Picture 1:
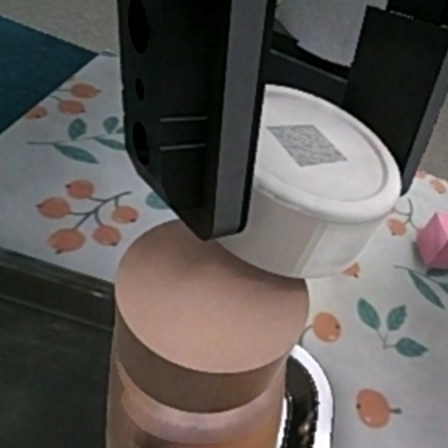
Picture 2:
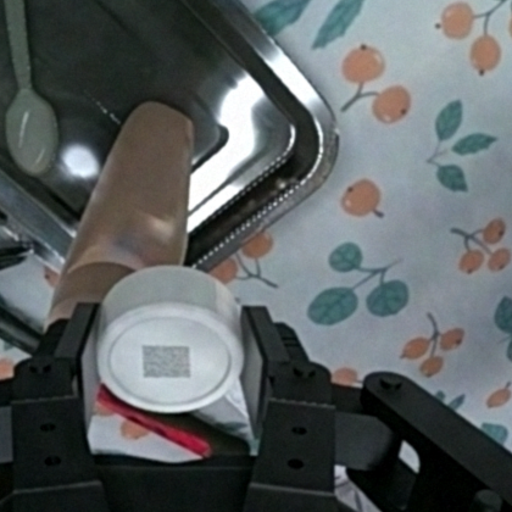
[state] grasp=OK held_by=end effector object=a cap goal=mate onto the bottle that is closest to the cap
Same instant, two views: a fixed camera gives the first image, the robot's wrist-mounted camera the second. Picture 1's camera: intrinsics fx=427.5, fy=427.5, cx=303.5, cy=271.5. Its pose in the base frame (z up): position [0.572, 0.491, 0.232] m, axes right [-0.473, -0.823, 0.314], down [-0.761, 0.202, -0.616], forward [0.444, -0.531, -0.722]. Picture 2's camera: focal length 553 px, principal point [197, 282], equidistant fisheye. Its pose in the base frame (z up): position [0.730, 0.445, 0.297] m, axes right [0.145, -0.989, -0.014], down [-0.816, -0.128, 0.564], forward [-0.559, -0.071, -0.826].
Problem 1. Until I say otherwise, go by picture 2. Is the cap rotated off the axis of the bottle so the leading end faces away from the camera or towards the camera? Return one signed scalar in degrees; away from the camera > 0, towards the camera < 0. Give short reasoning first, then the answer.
If it were straight, the cap would be seen about 39° from end-on
It's seen about 40° from end-on
Its rear end leans 40 - 39 = 1° away from the camera, so its leading end points towards the camera
Final answer: -1
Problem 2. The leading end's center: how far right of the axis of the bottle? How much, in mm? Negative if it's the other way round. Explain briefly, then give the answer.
Leading end at [169, 322], bottle at [100, 341]
Gap along the axis ≈ 3.6 mm
Pushed straight on, it lands at [170, 315]
Its miss has a component of 64.7 px right
Scale that way ≈ 3.25 px/mm
Offset = 64.7 / 3.25 = 19.9 mm
Final answer: 19.9
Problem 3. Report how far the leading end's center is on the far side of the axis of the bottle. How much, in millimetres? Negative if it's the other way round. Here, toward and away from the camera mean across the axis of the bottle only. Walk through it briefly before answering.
Picture 2: leading end at [169, 322], bottle at [100, 341]
Picture 1: leading end at [282, 207], bottle at [219, 284]
Let g be the gap along the axis, d the offset away from picture 2's camera, and s the offset to the right in picture 2
s ≈ 19.9 mm
In picture 2 it looks -10.1 mm out along the axis: 0.67 g + 0.74 d - 0.06 s = -10.1
In picture 1 it looks 20.6 mm out along the axis: 0.62 g - 0.67 d + 0.42 s = 20.6
Solving: g = 3.4 mm, d = -15.1 mm
Final answer: -15.1
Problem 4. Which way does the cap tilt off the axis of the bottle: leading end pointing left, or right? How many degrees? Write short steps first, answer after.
Leading end at [169, 322]
10 mm back along its center line: [169, 345]
If it were straight, that would be at [167, 344]
The difference has a component of 1.9 px right
At about 3.55 px/mm, that's 1.9 / 3.55 = 0.5 mm
Its rear end leans asin(0.5 / 10) = 3° that way, so its leading end points left
Final answer: 3 degrees left
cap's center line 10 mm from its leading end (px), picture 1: [298, 172]
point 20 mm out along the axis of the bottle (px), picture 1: [240, 209]
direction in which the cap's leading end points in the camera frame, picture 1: [-0.37, 0.62, 0.70]
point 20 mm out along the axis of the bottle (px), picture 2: [90, 386]
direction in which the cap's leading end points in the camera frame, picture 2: [-0.04, -0.58, 0.81]
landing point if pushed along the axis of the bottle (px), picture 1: [278, 218]
